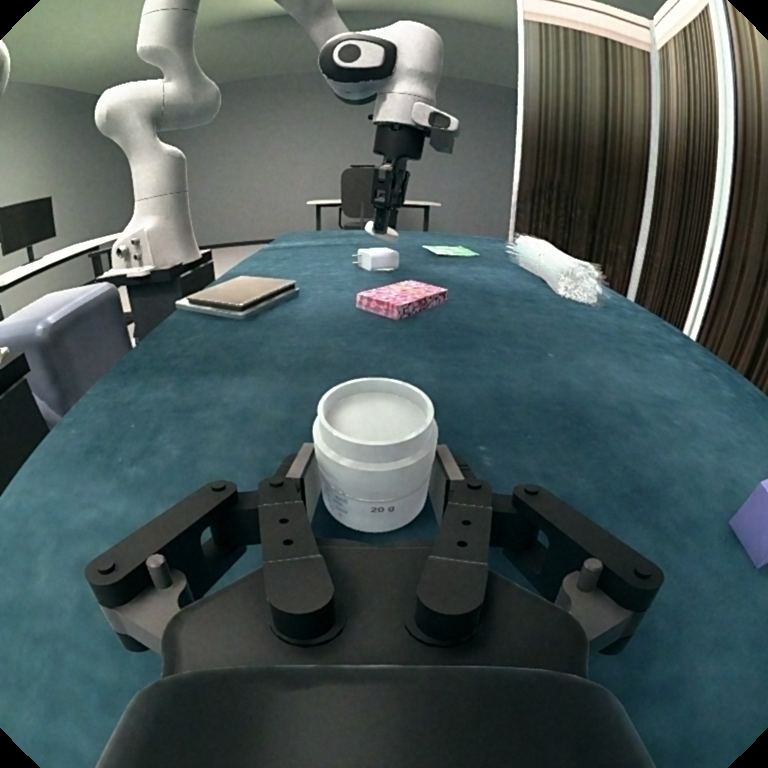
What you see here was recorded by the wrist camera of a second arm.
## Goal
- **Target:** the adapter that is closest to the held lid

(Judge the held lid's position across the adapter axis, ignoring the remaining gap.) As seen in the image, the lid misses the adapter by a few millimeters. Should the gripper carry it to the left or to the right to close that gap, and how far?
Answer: To the left, 3.6 mm

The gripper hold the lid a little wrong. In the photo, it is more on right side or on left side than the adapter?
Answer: Right side

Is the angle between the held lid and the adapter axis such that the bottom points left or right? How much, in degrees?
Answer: 23° left

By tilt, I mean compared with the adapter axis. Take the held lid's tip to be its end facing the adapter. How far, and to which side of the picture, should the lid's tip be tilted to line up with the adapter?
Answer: 23° to the right

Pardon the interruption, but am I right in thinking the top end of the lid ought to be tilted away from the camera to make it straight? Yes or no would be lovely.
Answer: Yes

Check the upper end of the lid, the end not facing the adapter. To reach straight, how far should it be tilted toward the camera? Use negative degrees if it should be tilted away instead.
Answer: -7°
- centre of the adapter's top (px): x=378, y=250
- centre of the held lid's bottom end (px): x=380, y=235
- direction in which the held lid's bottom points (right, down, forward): [-0.41, 0.72, 0.57]
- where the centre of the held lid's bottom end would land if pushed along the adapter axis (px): x=380, y=250
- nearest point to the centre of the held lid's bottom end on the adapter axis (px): x=378, y=234
